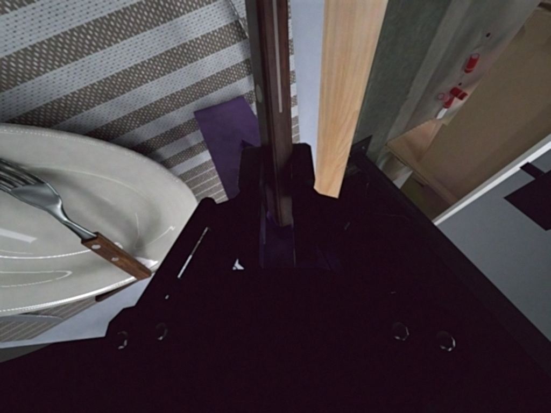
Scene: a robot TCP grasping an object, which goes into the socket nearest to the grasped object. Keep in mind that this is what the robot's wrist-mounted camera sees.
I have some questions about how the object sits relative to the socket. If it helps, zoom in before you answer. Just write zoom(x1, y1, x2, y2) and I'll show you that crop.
zoom(230, 100, 400, 270)
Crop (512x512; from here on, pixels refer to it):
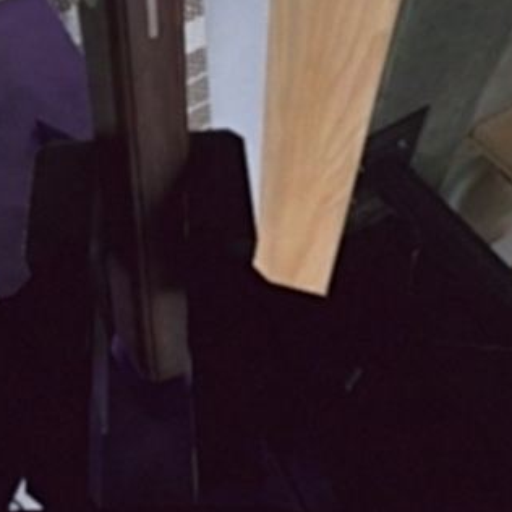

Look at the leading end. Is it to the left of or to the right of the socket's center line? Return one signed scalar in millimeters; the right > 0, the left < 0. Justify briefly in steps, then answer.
Leading end at [155, 359], socket at [164, 363]
Gap along the axis ≈ 2.5 mm
Pushed straight in, it lands at [155, 365]
Its miss has a component of 9.1 px to the left
Scale that way ≈ 5.67 px/mm
Offset = 9.1 / 5.67 = 1.6 mm
=> -1.6

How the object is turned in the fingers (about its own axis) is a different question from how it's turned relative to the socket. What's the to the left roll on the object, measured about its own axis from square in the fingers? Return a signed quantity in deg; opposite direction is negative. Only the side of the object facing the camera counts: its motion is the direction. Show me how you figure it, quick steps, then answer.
Across its leading end, its midline runs from [132, 366] to [177, 351]
Square in the fingers, that would run from [130, 359] to [179, 358]
So it's rolled about 24° to the right
=> -24

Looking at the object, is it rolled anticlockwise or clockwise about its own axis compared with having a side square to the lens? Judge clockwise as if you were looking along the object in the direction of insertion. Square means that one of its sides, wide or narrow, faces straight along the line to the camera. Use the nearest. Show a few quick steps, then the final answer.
Across its leading end, its midline runs from [132, 366] to [177, 351]
Square to the camera, that would run from [130, 360] to [179, 357]
So it's rolled about 21° anticlockwise
=> Anticlockwise

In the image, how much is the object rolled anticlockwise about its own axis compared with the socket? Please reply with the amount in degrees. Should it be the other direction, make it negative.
0

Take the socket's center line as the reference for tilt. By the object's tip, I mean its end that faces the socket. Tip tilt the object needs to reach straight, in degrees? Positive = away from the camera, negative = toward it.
+22°

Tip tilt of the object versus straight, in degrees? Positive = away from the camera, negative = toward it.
-22°

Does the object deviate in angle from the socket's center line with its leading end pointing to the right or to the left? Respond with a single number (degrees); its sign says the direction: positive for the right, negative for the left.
1
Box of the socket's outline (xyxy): [111, 311, 218, 420]
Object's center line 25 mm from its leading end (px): [146, 234]
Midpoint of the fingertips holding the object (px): [142, 155]
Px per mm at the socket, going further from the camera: 5.1
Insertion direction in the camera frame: [0.05, 0.49, 0.87]
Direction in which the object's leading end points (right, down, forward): [0.07, 0.78, 0.62]
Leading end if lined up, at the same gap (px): [164, 357]
